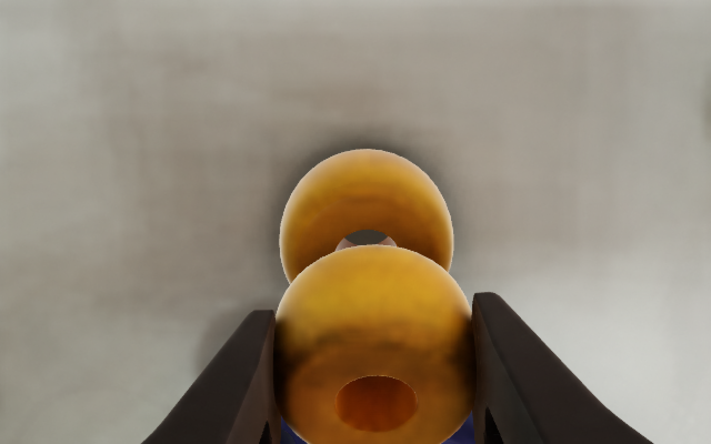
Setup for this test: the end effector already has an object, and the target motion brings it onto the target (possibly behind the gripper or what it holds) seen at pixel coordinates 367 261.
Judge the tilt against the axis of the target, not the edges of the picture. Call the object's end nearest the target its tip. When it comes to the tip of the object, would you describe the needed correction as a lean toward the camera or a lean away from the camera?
Away

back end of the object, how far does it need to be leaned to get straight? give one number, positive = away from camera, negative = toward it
-14.2°

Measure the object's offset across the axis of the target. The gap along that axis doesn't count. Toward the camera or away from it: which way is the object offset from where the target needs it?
Away

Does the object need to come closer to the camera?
Yes.

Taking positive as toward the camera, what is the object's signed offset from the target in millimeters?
-2.8 mm
